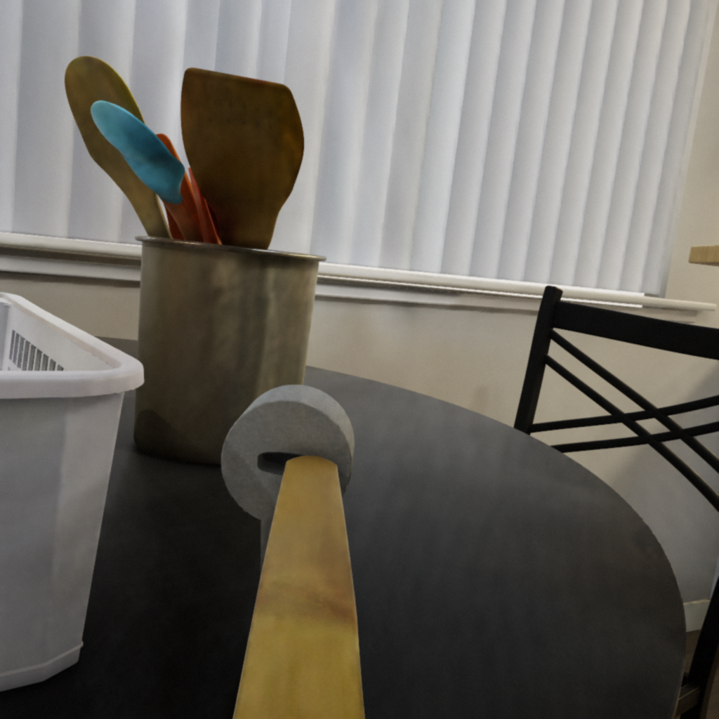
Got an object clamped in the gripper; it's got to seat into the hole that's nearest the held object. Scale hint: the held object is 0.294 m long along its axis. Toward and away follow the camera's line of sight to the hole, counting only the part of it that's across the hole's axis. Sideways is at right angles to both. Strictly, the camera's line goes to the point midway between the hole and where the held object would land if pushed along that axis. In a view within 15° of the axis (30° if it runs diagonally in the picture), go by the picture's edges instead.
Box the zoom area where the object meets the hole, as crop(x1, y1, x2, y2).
crop(170, 400, 390, 620)
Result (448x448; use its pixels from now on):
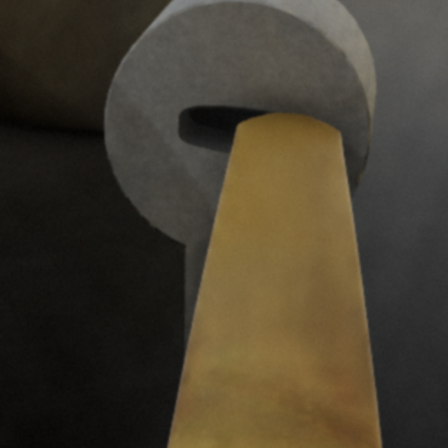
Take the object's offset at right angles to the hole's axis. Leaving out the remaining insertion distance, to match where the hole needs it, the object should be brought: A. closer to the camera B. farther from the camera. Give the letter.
B
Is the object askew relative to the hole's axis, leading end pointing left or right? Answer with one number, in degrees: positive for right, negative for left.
-4
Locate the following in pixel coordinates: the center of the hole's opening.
(236, 130)
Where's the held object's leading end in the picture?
(288, 128)
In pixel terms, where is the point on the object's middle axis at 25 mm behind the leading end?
(285, 169)
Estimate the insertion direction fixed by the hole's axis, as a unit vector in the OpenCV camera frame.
[0.02, -0.14, 0.99]
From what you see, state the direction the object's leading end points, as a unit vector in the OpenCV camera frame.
[-0.05, -0.15, 0.99]
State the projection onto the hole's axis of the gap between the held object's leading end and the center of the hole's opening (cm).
0.19
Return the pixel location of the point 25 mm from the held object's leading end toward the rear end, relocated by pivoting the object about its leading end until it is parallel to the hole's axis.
(275, 168)
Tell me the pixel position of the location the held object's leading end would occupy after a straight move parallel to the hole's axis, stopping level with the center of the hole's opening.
(289, 125)
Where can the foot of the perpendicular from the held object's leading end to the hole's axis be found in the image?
(235, 133)
